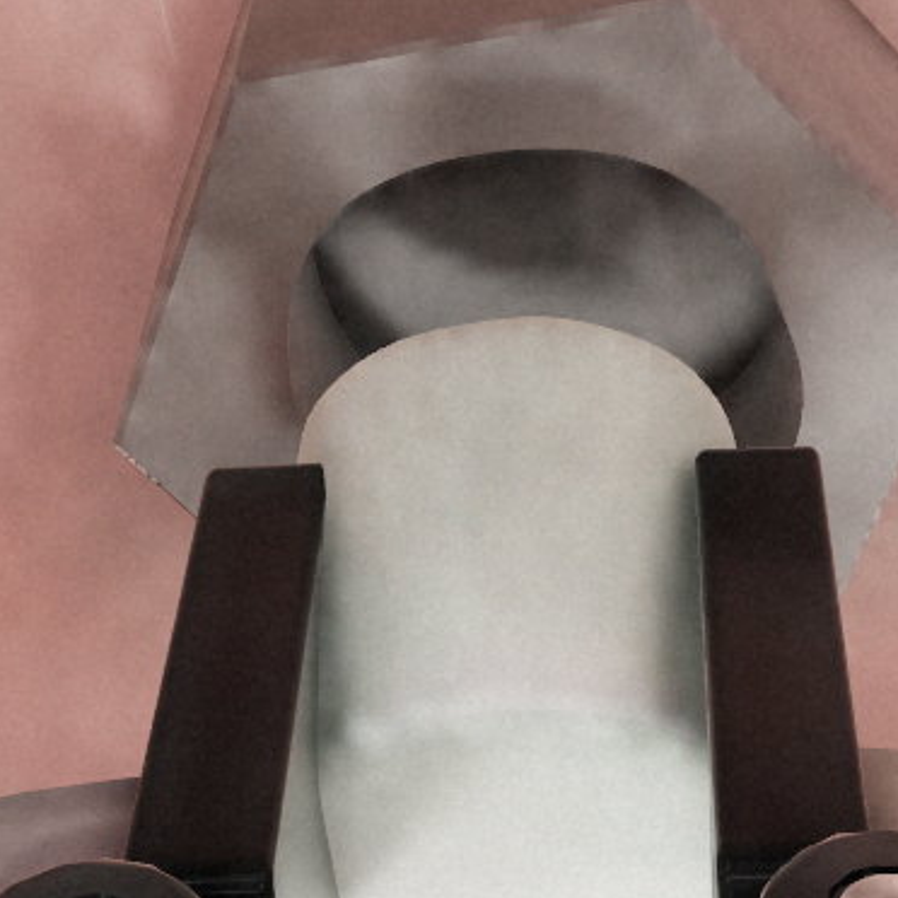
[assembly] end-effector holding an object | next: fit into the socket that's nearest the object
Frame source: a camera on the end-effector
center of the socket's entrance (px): (539, 376)
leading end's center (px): (524, 443)
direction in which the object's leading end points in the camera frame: [-0.01, -0.66, 0.75]
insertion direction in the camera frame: [0.00, -0.38, 0.92]
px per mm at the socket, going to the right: 14.9
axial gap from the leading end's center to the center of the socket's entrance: 11.6 mm
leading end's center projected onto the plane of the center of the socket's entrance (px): (526, 345)
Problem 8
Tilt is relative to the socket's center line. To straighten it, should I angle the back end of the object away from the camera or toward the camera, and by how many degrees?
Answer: Toward the camera, 19 degrees
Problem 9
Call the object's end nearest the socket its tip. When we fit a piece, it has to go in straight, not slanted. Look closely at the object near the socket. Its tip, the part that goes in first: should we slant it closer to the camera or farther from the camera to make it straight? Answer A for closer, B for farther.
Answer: B
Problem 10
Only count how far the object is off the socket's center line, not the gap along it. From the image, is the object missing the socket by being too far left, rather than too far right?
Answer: Yes
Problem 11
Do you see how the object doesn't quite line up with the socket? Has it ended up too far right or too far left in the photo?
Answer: It's ended up too far left.
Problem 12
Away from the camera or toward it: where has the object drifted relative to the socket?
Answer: Toward it
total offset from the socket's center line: 2.6 mm
